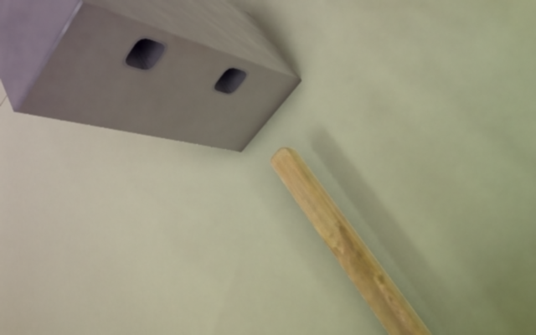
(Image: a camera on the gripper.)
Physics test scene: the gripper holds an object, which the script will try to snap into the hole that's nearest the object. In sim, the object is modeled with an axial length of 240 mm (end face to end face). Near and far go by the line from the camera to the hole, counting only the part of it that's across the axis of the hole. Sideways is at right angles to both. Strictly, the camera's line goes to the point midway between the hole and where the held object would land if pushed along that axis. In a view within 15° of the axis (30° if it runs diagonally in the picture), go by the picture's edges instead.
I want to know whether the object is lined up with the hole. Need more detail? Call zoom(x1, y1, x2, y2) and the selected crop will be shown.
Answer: zoom(180, 50, 370, 240)
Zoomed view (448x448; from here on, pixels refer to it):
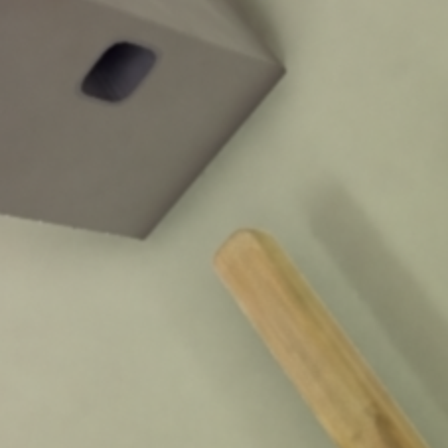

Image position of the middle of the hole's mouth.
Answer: (118, 72)

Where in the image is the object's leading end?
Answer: (237, 243)

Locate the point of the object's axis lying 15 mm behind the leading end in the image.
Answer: (301, 333)

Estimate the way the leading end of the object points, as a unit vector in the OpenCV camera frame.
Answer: [-0.51, -0.73, 0.45]

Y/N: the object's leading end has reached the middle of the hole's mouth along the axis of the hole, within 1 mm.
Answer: no

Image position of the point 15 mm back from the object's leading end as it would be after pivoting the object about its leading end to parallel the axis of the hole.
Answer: (299, 332)

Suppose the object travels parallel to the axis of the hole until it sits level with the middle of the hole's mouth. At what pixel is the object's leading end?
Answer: (139, 103)

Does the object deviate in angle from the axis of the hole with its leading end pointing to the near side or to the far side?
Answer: near side

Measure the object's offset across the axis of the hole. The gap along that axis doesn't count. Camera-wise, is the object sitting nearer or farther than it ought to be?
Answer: farther
